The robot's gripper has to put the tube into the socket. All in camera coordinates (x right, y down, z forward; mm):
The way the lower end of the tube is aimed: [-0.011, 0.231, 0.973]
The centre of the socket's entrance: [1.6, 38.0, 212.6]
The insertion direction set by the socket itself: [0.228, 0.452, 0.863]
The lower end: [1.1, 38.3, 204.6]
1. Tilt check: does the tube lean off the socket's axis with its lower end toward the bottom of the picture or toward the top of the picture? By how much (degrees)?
14° up
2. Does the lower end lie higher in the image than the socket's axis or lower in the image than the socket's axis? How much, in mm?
4 mm lower
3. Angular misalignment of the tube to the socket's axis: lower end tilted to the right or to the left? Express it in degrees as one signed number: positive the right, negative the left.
-13
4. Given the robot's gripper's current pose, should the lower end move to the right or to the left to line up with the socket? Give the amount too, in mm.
1 mm left
